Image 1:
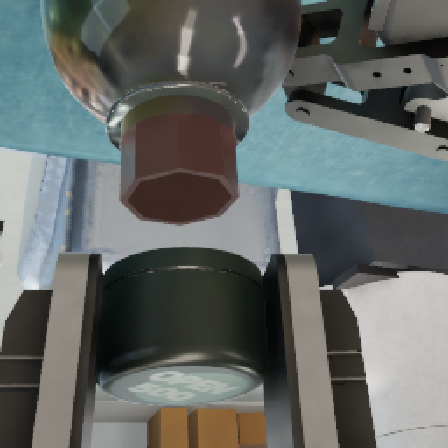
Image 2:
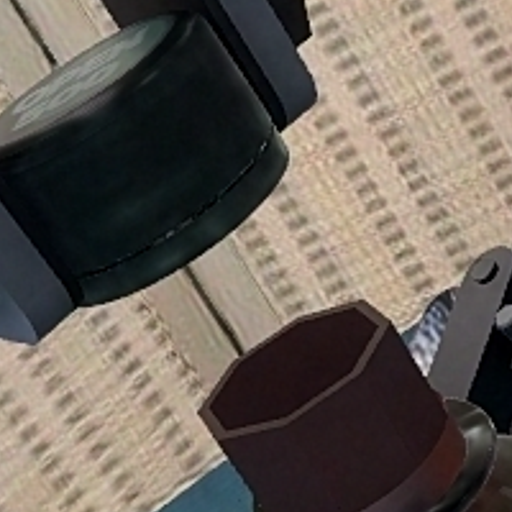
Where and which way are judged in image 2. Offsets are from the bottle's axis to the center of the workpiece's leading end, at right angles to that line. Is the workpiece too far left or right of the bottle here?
left
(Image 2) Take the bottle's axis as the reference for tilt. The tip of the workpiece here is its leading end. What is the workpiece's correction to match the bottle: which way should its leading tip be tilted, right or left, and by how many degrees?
Left, 1.5 degrees
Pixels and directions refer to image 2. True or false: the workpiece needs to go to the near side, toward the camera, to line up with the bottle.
True
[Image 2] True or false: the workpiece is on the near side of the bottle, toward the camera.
False
